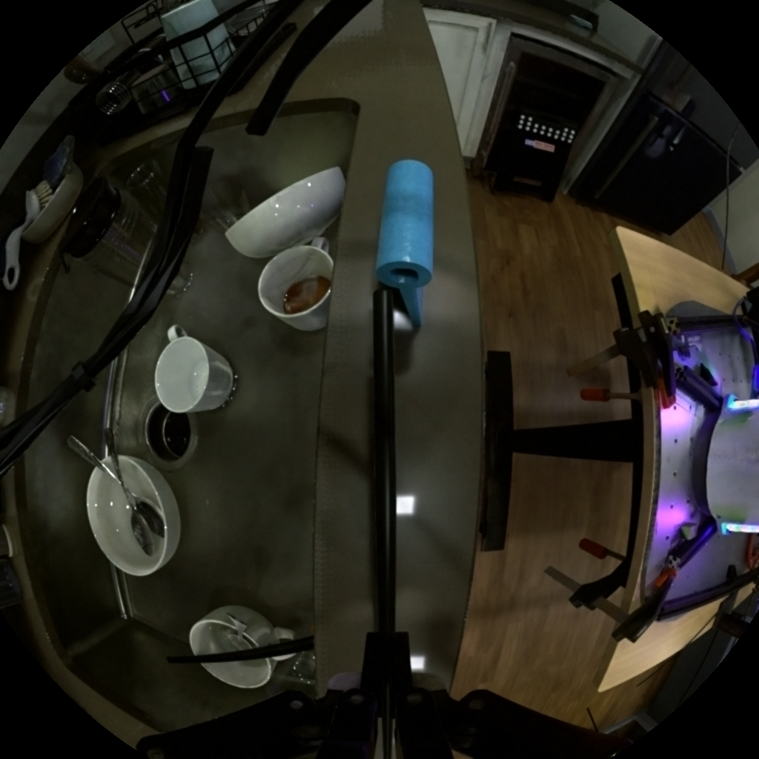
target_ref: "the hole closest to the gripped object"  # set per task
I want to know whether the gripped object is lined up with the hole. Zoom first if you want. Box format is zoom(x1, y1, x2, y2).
zoom(310, 260, 430, 380)
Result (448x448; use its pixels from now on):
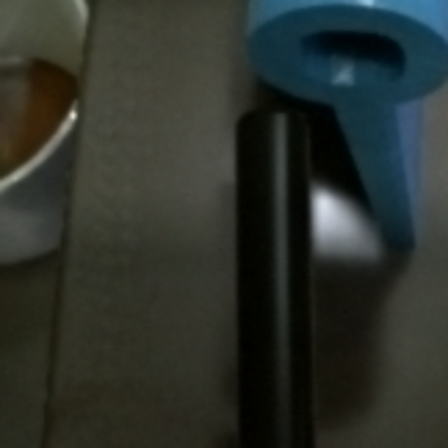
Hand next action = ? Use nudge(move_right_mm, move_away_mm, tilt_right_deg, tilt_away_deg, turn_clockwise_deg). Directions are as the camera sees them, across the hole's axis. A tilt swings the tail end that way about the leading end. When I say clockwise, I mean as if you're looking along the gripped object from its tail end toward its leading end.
nudge(7.9, -1.7, -6, 0, 0)
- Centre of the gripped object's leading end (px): (271, 118)
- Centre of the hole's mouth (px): (350, 59)
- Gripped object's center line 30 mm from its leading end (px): (276, 390)
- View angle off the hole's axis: 60°
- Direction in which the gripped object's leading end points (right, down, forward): [-0.01, -0.98, 0.18]
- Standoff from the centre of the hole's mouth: 7.1 mm
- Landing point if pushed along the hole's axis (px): (277, 60)
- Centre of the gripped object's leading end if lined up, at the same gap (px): (346, 117)
